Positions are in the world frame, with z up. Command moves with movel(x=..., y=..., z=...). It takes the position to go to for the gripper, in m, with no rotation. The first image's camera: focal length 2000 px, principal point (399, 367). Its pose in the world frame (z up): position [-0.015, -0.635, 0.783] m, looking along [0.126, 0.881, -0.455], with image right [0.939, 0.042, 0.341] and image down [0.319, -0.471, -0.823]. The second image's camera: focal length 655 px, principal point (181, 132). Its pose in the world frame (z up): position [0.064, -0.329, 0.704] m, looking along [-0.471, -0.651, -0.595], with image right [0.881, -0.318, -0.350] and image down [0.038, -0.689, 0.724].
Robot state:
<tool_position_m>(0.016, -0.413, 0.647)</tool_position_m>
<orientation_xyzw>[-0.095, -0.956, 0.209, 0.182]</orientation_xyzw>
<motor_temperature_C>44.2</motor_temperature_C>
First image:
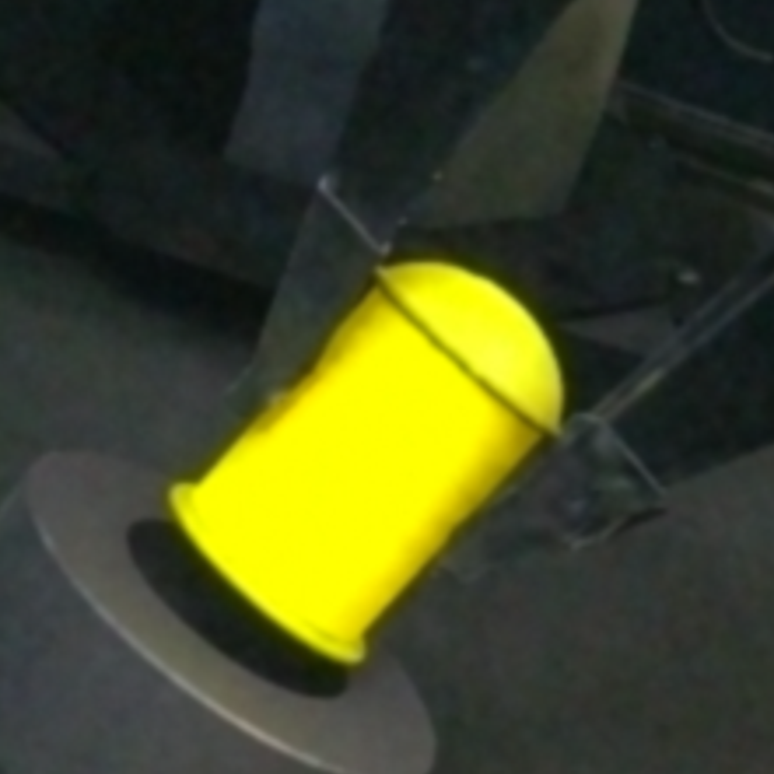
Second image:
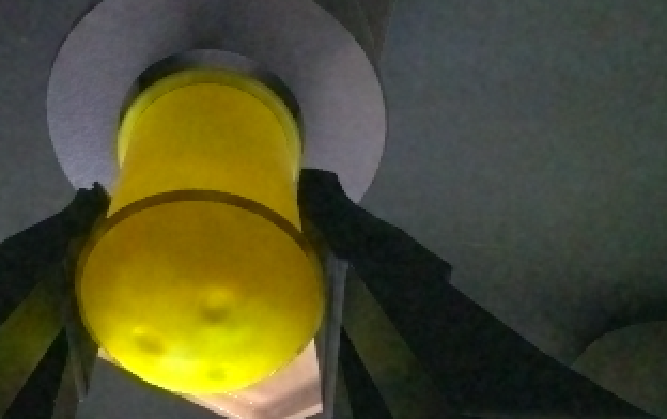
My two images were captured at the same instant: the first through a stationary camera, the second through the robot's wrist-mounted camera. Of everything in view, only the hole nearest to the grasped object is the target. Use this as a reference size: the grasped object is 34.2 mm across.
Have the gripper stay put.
movel(x=0.016, y=-0.413, z=0.647)
